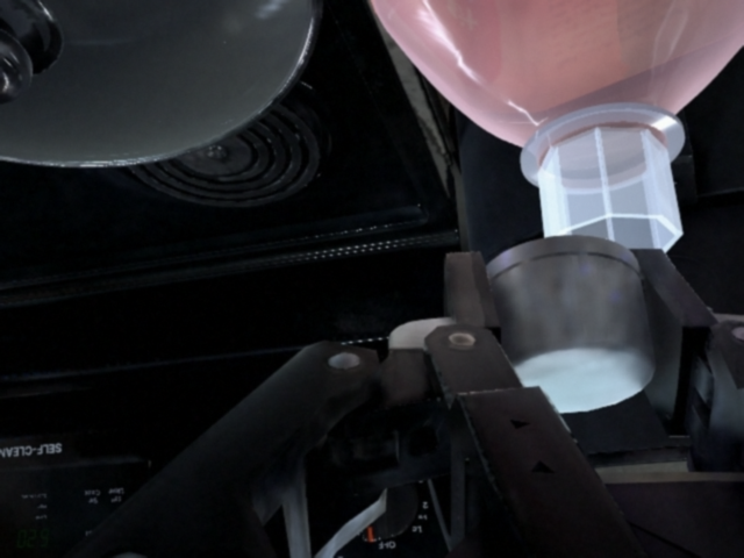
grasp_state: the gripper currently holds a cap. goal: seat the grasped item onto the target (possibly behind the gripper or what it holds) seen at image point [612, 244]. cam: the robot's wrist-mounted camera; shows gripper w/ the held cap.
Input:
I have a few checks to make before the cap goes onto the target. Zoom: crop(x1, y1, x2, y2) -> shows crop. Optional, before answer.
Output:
crop(350, 70, 730, 450)
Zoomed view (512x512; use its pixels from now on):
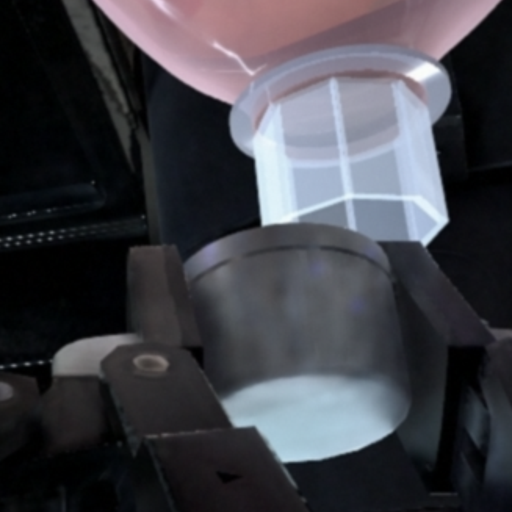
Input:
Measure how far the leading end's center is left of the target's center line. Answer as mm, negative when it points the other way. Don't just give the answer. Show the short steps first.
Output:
Leading end at (277, 280), target at (353, 235)
Gap along the axis ≈ 6.0 mm
Pushed straight on, it lands at (273, 244)
Its miss has a component of 80.1 px left
Scale that way ≈ 6.83 px/mm
Offset = 80.1 / 6.83 = 11.7 mm
=> 11.7
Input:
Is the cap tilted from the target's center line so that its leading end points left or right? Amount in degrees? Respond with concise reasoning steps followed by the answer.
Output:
Leading end at (277, 280)
20 mm back along its center line: (296, 399)
If it were straight, that would be at (292, 407)
The difference has a component of 5.2 px right
At about 7.26 px/mm, that's 5.2 / 7.26 = 0.7 mm
Its back end leans asin(0.7 / 20) = 2° that way, so its leading end points left
=> Left, 2°
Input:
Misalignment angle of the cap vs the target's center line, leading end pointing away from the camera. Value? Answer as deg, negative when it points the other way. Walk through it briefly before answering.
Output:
If it were straight, the cap would be seen about 66° from end-on
It's seen about 58° from end-on
Its back end leans 66 - 58 = 8° towards the camera, so its leading end points away from the camera
=> 8
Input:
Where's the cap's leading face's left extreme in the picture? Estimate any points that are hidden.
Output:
(172, 297)
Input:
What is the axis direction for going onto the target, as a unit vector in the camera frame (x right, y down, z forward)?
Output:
[-0.01, -0.91, 0.42]
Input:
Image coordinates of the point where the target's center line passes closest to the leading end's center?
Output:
(358, 271)
